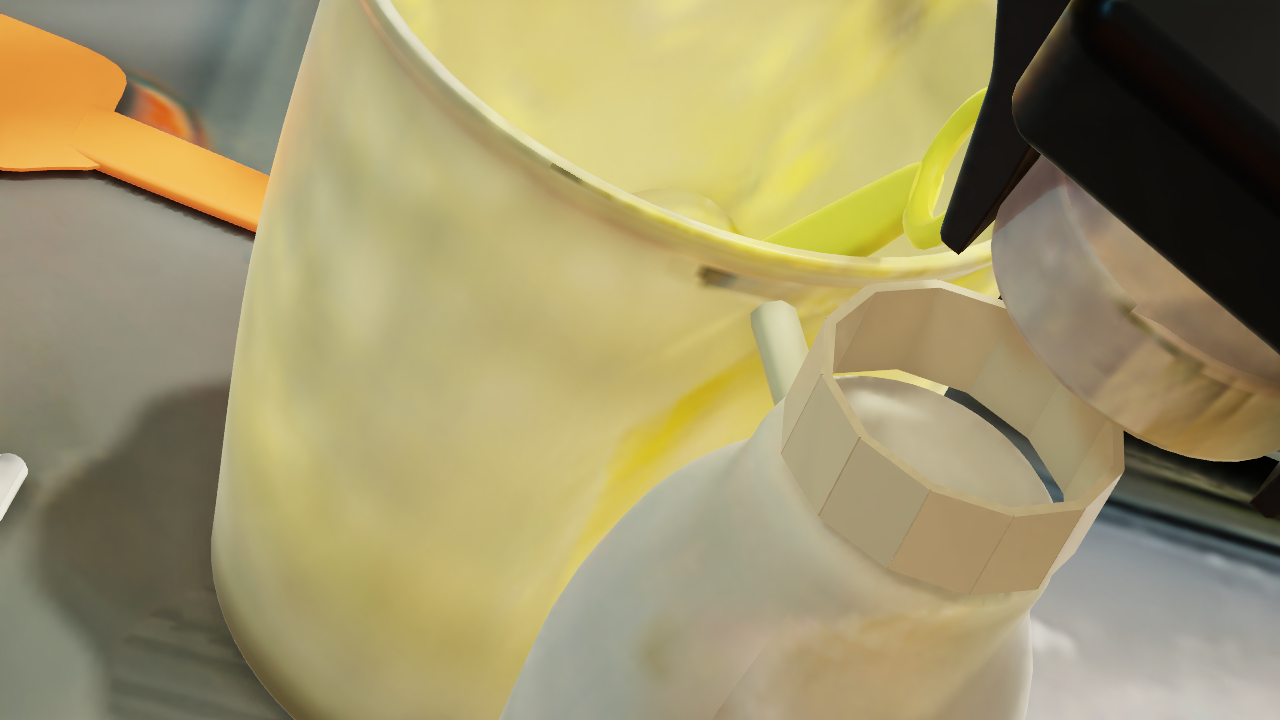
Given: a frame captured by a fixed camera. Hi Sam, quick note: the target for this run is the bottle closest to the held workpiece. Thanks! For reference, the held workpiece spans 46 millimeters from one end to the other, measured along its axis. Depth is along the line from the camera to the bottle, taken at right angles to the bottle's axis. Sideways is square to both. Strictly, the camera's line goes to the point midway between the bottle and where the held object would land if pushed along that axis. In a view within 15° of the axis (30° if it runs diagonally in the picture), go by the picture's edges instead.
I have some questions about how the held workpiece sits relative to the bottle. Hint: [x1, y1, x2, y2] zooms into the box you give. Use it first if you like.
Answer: [560, 0, 1280, 720]
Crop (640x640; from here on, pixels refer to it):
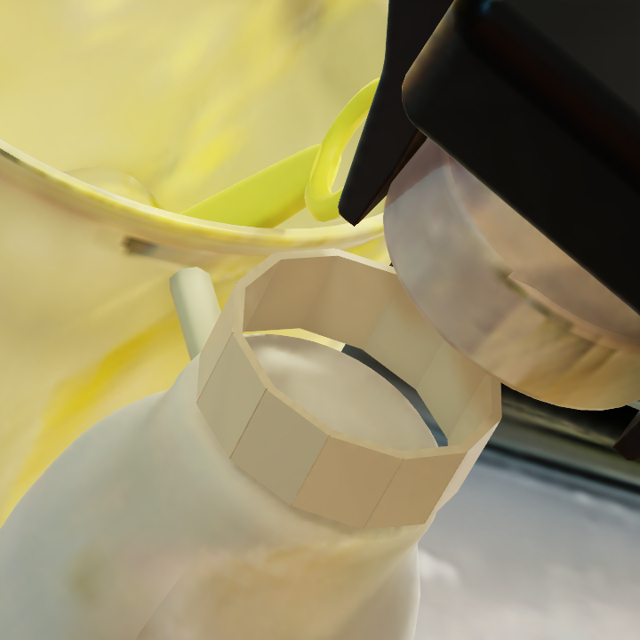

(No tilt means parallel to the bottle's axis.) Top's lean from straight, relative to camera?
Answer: 7° toward the camera.

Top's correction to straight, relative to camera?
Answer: 7° away from the camera.

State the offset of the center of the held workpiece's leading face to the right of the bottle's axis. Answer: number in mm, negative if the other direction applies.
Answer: 14

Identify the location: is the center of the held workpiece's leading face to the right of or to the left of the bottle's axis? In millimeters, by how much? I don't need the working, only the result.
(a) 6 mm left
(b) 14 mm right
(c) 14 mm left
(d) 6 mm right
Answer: b

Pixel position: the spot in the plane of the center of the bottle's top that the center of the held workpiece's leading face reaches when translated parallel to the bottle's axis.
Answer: [482, 356]

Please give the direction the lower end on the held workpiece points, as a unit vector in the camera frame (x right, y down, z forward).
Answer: [-0.38, 0.57, 0.73]

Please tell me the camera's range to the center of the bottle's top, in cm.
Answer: 40.4 cm

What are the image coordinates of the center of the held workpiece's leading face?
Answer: [527, 279]

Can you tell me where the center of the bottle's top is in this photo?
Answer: [368, 350]

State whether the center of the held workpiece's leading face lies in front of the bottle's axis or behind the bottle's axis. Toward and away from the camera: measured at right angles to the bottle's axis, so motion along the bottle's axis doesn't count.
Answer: Behind

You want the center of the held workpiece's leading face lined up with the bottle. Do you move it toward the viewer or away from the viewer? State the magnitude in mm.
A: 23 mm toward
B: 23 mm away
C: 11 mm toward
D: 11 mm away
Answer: C

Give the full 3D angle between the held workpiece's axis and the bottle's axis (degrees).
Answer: 10°
